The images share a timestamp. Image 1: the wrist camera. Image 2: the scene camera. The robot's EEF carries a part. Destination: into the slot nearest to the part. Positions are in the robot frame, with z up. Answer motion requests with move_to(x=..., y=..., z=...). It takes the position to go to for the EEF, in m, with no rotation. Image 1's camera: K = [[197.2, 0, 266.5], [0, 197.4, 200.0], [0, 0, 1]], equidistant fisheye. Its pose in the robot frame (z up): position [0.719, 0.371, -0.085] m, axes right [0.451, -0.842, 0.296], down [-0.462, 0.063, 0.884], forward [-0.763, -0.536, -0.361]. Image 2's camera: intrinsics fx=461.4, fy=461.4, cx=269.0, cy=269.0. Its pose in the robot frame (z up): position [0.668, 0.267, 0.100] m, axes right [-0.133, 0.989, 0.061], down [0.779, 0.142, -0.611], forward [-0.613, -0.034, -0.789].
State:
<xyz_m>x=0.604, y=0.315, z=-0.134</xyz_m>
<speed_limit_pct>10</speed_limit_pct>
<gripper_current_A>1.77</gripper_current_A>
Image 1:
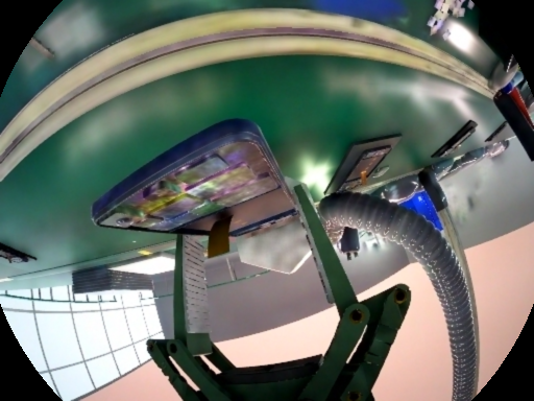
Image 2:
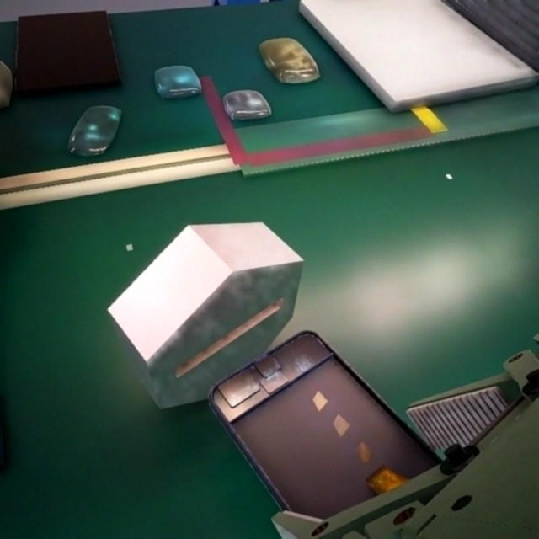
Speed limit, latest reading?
10%

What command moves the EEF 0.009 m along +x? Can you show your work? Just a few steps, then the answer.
Now at x=0.604, y=0.315, z=-0.134
Move by x=0.009, y=0.000, z=0.000
x: 0.604 + 0.009 = 0.613
y: 0.315 + 0.000 = 0.315
z: -0.134 + 0.000 = -0.134
So: move_to(x=0.613, y=0.315, z=-0.134)
